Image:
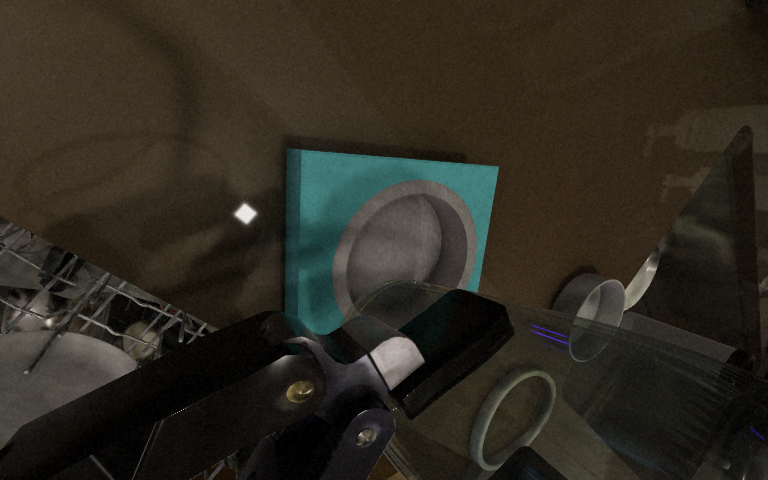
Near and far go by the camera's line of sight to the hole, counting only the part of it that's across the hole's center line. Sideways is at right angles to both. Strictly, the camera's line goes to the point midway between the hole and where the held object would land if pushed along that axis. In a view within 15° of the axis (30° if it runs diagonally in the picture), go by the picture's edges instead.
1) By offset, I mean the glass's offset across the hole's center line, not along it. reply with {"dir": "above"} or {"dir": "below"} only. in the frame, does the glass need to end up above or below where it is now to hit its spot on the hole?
{"dir": "above"}

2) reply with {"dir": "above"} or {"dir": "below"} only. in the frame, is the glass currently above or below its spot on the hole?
{"dir": "below"}

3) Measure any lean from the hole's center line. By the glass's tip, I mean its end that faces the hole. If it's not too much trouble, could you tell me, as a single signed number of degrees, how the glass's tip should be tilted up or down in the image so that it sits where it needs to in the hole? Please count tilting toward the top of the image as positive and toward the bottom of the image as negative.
+11°
